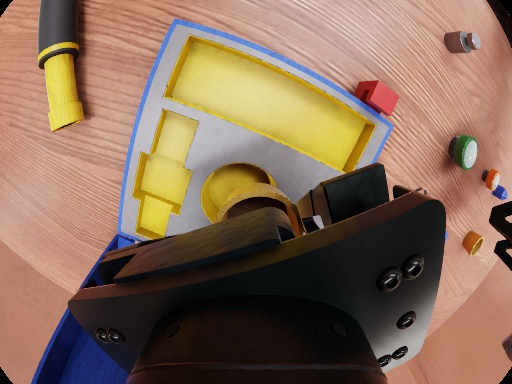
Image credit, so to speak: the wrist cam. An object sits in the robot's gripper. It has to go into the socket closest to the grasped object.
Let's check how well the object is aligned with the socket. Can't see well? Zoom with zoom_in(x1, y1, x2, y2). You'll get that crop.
zoom_in(170, 100, 340, 270)
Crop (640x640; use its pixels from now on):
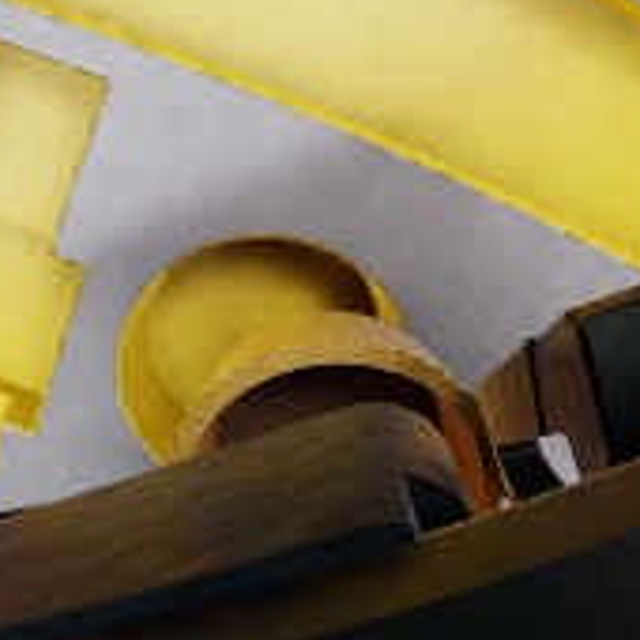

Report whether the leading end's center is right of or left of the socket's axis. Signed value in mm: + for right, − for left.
11.9

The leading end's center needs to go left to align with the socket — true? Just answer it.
yes

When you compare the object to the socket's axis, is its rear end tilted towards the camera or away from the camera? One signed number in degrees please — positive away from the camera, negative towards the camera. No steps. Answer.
-3

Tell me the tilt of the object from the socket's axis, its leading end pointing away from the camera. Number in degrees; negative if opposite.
3

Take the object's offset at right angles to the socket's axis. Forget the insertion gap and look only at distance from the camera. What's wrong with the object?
Too far from the camera.
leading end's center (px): (328, 431)
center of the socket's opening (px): (263, 380)
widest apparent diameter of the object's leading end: 255 px
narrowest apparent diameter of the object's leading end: 226 px
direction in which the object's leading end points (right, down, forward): [-0.04, -0.36, 0.93]
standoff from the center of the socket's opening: 6.2 mm
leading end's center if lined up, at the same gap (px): (263, 394)
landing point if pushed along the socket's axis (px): (326, 416)
